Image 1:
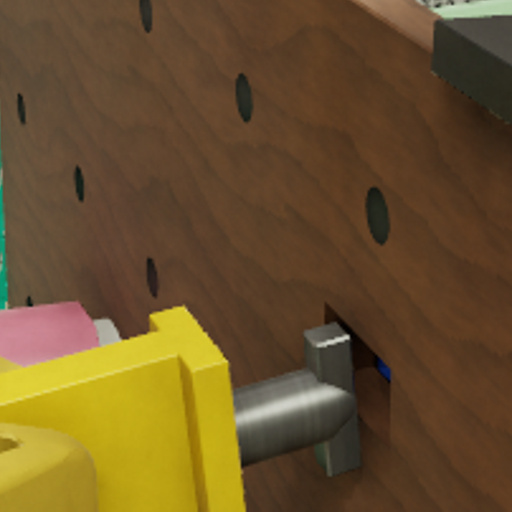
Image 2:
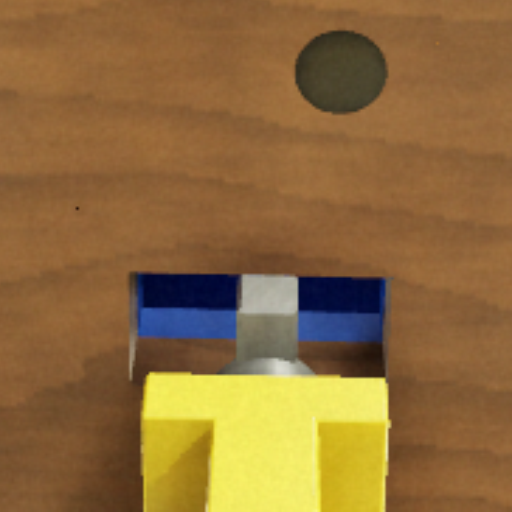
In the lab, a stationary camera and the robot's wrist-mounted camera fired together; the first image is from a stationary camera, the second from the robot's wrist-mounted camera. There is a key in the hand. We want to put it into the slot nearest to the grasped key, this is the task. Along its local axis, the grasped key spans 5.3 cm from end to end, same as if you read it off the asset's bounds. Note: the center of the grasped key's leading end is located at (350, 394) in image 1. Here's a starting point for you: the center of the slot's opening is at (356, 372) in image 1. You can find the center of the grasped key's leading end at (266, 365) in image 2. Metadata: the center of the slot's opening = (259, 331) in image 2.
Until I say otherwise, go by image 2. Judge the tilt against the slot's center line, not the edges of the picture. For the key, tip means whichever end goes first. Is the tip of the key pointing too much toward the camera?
Yes

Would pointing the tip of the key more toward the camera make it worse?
Yes

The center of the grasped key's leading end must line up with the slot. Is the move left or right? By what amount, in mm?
0.6 mm left

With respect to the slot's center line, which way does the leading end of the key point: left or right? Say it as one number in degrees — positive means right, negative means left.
-0.2

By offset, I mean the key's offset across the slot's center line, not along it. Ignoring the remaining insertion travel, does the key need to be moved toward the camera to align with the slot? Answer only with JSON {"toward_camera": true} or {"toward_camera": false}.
{"toward_camera": true}

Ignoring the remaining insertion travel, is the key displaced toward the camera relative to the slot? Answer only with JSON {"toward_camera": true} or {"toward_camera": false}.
{"toward_camera": false}

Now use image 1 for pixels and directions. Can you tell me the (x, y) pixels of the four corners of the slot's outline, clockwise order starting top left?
(325, 302), (391, 370), (389, 448), (325, 374)

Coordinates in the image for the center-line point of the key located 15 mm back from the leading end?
(216, 434)

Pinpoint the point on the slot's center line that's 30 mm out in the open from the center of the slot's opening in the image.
(79, 427)

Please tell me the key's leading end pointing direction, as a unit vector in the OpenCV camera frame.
[0.89, -0.20, 0.40]

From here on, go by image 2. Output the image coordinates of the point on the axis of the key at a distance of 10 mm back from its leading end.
(264, 468)

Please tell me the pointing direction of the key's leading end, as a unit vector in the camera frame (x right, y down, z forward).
[0.02, -0.48, 0.88]

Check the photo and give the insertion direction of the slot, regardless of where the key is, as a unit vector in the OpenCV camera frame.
[0.03, -0.39, 0.92]

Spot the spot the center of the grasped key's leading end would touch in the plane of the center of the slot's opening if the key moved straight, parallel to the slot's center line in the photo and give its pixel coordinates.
(267, 357)

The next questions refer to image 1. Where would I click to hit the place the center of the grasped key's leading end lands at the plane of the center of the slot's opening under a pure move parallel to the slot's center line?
(358, 393)

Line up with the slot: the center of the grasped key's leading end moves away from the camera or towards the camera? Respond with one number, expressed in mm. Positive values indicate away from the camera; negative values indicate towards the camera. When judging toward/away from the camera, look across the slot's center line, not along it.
-0.5

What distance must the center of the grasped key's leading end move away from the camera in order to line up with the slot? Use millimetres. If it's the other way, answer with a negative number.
-0.5
